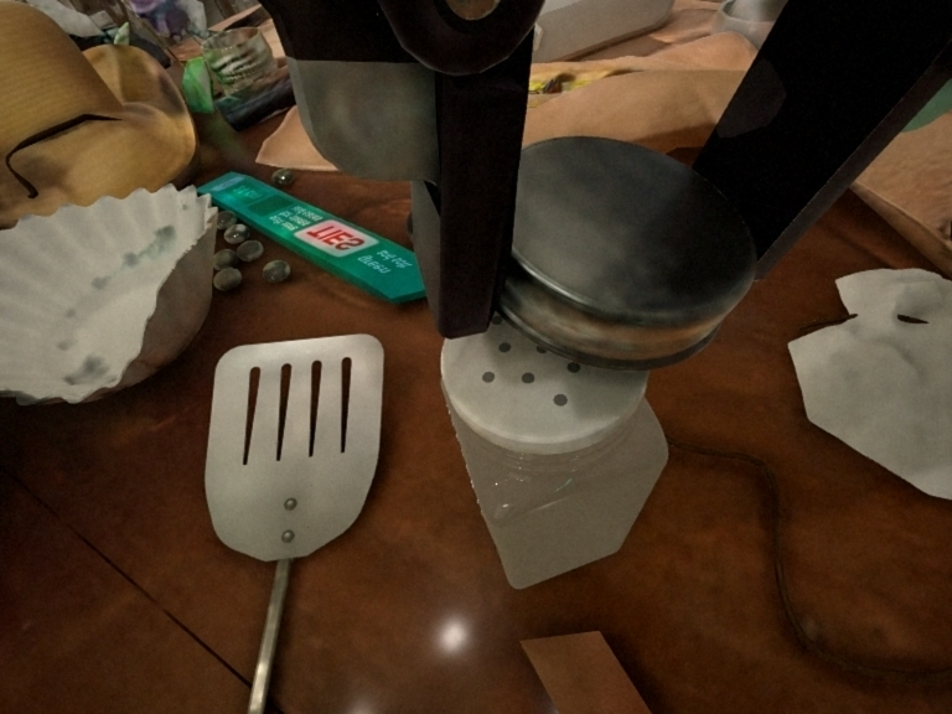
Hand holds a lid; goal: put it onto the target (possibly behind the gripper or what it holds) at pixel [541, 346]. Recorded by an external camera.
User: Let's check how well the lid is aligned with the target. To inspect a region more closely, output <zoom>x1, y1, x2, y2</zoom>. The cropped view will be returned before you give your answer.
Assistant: <zoom>380, 140, 920, 680</zoom>
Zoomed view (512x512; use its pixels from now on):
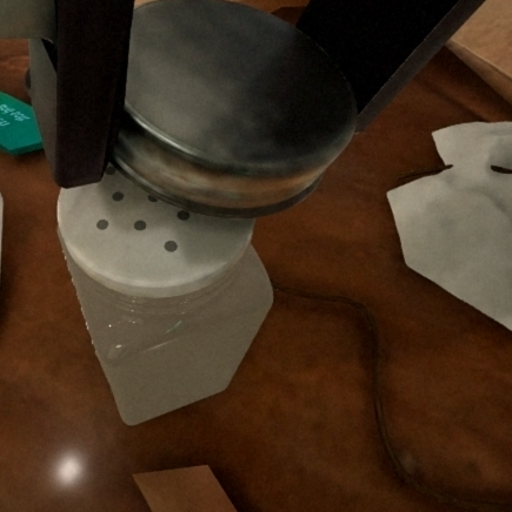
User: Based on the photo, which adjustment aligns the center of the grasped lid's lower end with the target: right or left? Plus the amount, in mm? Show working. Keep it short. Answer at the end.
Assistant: Lower end at (205, 117), target at (152, 195)
Gap along the axis ≈ 11.3 mm
Pushed straight on, it lands at (200, 159)
Its miss has a component of 46.8 px right
Scale that way ≈ 5.06 px/mm
Offset = 46.8 / 5.06 = 9.2 mm
So: Left, 9.2 mm
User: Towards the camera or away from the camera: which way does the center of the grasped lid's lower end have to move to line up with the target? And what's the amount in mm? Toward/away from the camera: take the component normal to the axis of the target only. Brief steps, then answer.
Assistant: Lower end at (205, 117), target at (152, 195)
Gap along the axis ≈ 11.3 mm
Pushed straight on, it lands at (200, 159)
Its miss has a component of 36.8 px away from the camera
Scale that way ≈ 3.77 px/mm
Offset = 36.8 / 3.77 = 9.8 mm
So: Towards, 9.8 mm
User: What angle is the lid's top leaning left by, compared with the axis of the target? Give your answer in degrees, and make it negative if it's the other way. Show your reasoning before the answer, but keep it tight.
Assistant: Lower end at (205, 117)
10 mm back along its center line: (225, 73)
If it were straight, that would be at (209, 71)
The difference has a component of 16.2 px right
At about 6.33 px/mm, that's 16.2 / 6.33 = 2.6 mm
Its top leans asin(2.6 / 10) = 15° that way, so its lower end points left
So: -15
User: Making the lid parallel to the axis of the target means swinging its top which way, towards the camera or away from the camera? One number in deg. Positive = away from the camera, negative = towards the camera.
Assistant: 1
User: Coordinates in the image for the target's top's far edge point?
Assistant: (158, 126)
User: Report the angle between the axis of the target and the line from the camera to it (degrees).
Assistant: 38°
